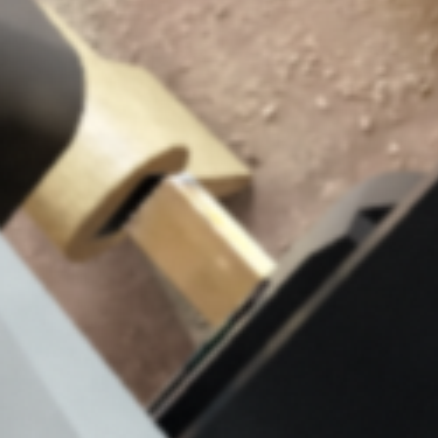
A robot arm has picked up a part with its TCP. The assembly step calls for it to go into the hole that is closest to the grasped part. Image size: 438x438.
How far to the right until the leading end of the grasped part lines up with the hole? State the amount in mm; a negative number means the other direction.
-3.5
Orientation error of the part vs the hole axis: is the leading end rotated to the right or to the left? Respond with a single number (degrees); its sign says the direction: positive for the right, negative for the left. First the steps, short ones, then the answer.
Leading end at [153, 198]
20 mm back along its center line: [240, 289]
If it were straight, that would be at [240, 288]
The difference has a component of 0.1 px to the left
At about 6.53 px/mm, that's 0.1 / 6.53 = 0.0 mm
Its rear end leans asin(0.0 / 20) = 0° that way
=> 0
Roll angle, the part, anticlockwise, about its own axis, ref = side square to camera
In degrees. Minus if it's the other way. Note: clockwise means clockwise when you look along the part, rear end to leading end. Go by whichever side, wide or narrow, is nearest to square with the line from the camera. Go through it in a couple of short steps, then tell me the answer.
Across its leading end, its midline runs from [131, 224] to [174, 170]
Square to the camera, that would run from [125, 224] to [180, 171]
So it's rolled about 27° anticlockwise
=> 27
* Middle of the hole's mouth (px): [130, 205]
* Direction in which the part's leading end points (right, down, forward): [-0.67, -0.66, 0.34]
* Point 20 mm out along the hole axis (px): [210, 290]
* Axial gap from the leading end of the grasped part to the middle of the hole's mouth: 4.6 mm
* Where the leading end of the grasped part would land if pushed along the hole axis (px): [134, 178]
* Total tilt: 0°
